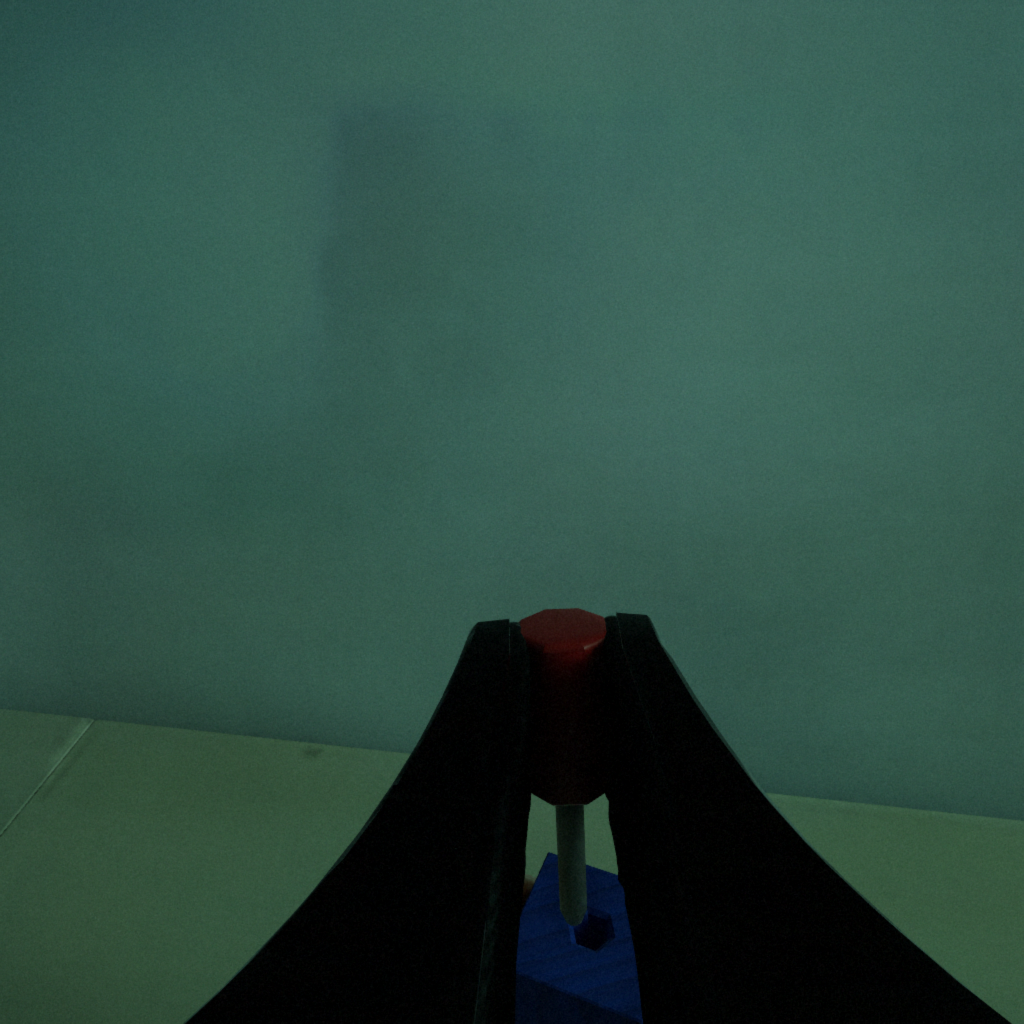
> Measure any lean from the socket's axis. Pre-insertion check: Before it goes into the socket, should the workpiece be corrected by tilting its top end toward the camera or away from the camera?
Its top end should be tilted 17° toward the camera.

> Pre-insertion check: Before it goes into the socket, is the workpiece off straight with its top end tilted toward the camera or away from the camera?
Its top end is tilted 17° away from the camera.

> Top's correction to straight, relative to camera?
17° toward the camera.

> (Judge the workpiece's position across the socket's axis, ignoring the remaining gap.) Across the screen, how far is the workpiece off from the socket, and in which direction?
2.7 mm to the left

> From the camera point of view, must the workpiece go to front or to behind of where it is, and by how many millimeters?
To behind, 6.5 mm

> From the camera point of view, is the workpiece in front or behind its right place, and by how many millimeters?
In front, 6.5 mm
